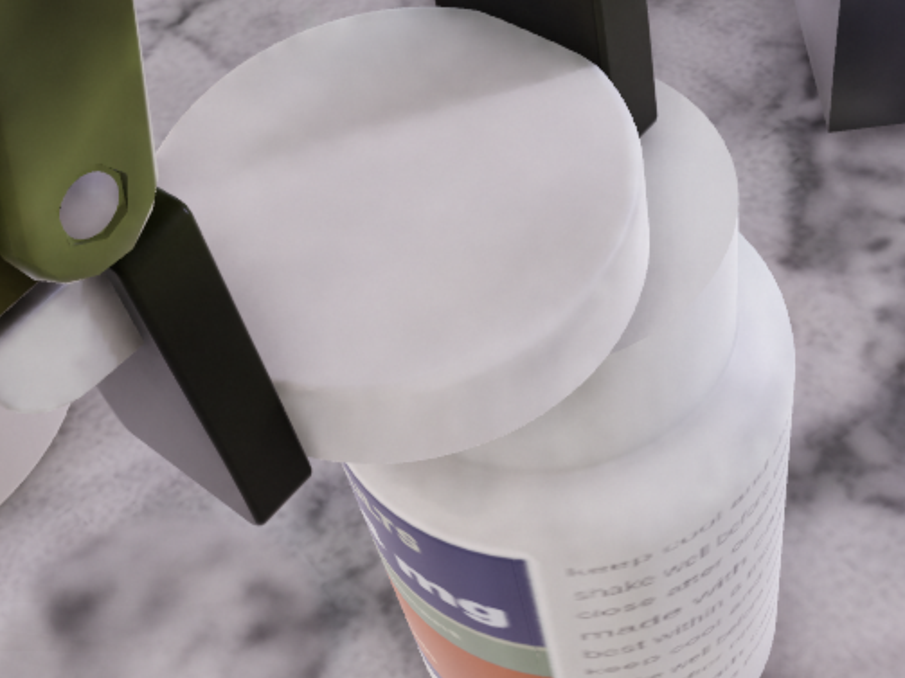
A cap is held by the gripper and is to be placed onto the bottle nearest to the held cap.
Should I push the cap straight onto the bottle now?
No. Move the cap 12.9 mm right and 5.9 mm farther from the camera. Then guide it straight on.
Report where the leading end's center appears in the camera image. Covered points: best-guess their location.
(398, 255)
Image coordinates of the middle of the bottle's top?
(523, 200)
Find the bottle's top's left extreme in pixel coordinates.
(321, 245)
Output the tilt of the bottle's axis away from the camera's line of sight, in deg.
41
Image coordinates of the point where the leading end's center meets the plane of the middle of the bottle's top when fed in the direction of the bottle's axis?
(403, 274)
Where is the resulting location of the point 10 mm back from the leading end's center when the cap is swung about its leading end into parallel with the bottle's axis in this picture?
(379, 186)
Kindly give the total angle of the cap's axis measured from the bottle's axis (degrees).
1
